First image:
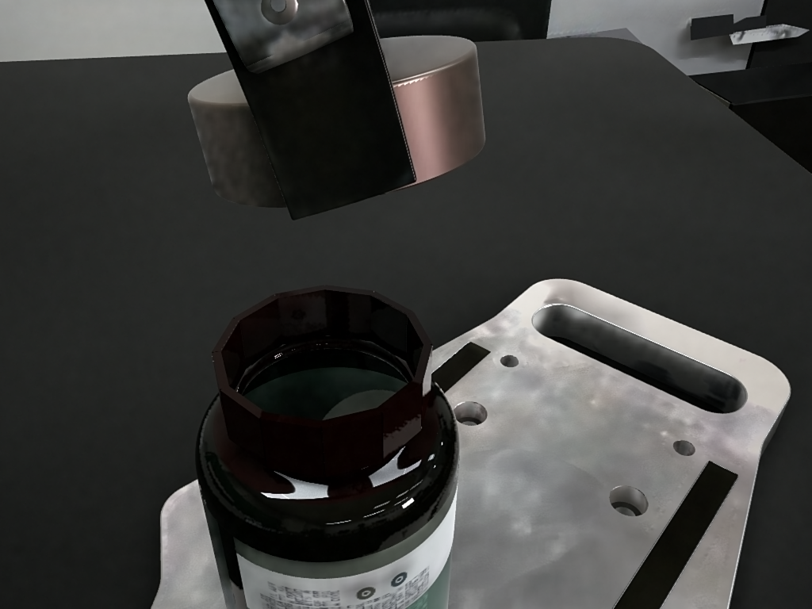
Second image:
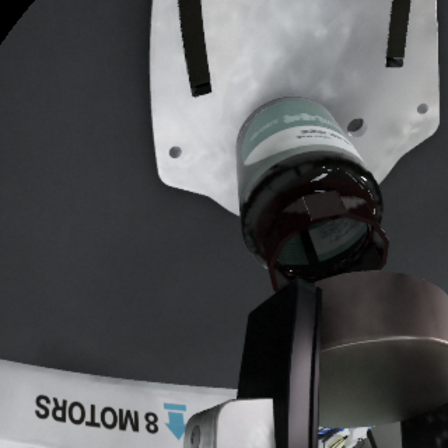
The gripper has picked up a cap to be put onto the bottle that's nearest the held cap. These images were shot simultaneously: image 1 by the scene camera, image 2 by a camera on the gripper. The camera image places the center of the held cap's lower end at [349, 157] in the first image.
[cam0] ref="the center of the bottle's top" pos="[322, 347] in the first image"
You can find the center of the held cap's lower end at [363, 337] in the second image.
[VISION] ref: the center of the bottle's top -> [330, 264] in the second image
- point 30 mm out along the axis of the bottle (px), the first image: [314, 231]
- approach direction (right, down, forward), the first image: [-0.01, 0.80, 0.60]
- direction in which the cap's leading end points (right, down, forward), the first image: [0.15, 0.88, 0.45]
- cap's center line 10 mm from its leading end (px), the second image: [367, 368]
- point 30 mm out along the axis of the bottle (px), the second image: [355, 327]
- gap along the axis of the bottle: 41.1 mm
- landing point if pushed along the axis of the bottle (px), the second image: [325, 242]
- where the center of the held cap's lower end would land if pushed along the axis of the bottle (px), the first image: [354, 320]
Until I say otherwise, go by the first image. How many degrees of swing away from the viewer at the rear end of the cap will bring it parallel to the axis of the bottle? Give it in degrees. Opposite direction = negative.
-11
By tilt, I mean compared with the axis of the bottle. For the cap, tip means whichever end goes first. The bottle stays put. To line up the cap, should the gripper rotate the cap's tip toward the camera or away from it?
Rotate the tip 11° away from the camera.
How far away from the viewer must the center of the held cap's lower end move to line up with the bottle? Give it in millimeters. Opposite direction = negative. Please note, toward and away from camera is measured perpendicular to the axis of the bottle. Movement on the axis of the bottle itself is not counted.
-9.3
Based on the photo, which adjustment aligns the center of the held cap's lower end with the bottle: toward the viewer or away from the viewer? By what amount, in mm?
9.3 mm toward
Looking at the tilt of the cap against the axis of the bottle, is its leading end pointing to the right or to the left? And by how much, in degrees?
8 degrees right
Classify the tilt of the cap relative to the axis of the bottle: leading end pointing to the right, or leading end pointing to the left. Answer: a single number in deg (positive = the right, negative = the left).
8
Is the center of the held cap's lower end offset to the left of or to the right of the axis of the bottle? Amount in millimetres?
7.5 mm right
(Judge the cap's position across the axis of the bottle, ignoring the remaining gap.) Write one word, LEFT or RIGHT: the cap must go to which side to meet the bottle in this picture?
LEFT
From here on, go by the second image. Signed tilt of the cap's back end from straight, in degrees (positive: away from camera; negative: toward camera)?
-4°
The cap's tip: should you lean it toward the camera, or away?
toward
